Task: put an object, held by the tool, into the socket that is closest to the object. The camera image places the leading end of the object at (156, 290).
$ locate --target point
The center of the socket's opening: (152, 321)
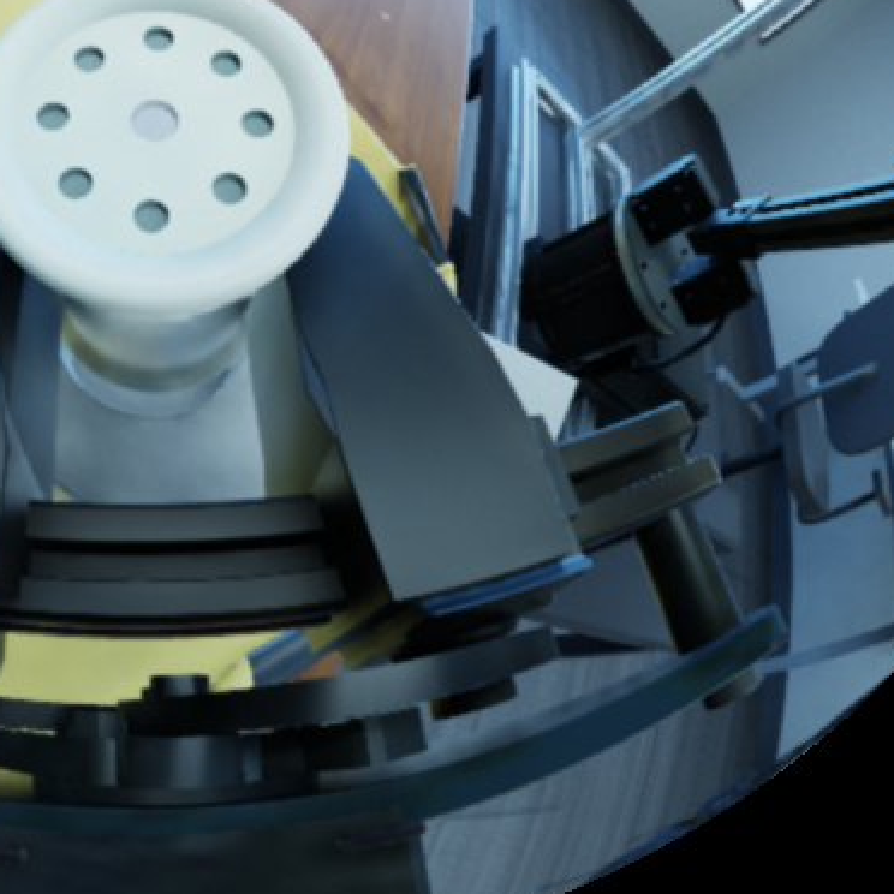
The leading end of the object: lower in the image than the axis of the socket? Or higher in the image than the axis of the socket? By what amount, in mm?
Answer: 0.3 mm higher
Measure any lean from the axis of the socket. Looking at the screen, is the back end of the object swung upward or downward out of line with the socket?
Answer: upward
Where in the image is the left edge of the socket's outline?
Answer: (54, 315)
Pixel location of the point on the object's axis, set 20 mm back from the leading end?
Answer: (156, 243)
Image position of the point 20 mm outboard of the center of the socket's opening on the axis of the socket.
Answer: (154, 295)
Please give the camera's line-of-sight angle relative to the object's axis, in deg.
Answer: 16
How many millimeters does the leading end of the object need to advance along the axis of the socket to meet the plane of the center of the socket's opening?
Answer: Hard to tell from nearly end-on: roughly 18 to 31 mm. A side view would help.
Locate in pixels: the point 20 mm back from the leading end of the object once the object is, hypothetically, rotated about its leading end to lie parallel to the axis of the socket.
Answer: (160, 249)
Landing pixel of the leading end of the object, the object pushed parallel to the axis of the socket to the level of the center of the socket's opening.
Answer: (154, 319)
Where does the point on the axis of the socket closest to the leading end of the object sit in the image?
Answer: (154, 291)
